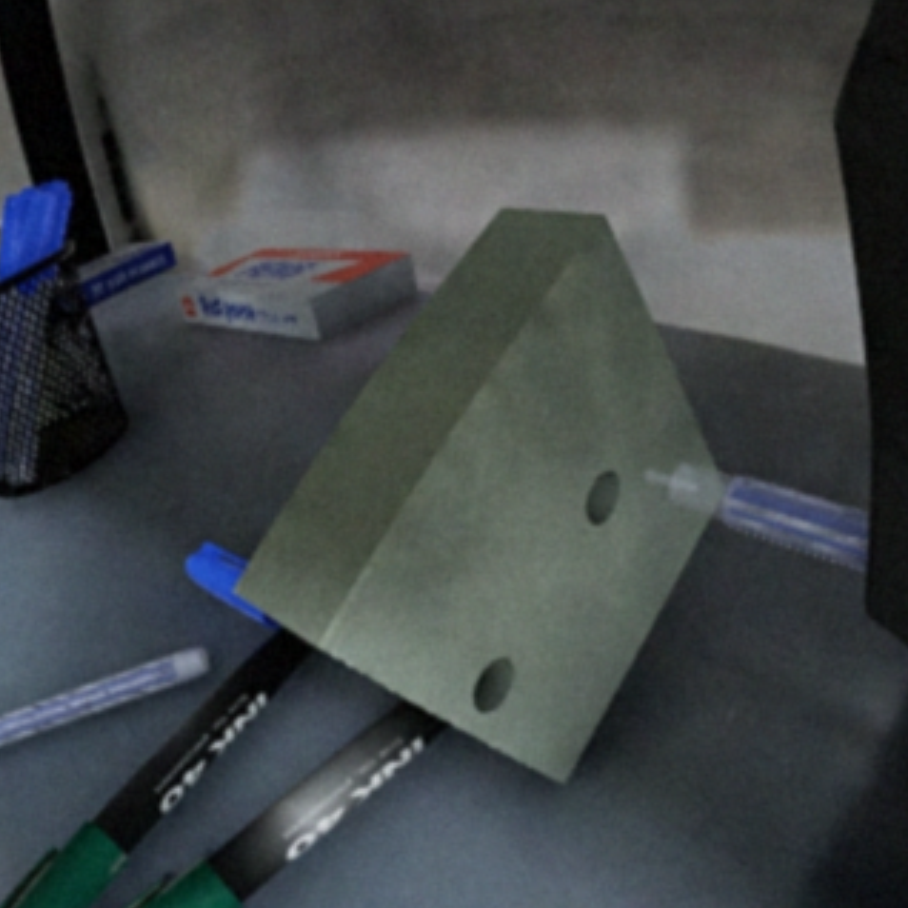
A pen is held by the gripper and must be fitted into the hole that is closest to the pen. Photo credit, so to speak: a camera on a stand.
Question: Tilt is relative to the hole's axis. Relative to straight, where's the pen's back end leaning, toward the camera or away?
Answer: It's leaning toward the camera.

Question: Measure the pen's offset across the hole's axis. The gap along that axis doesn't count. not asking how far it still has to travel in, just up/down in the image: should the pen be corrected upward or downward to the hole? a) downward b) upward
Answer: a
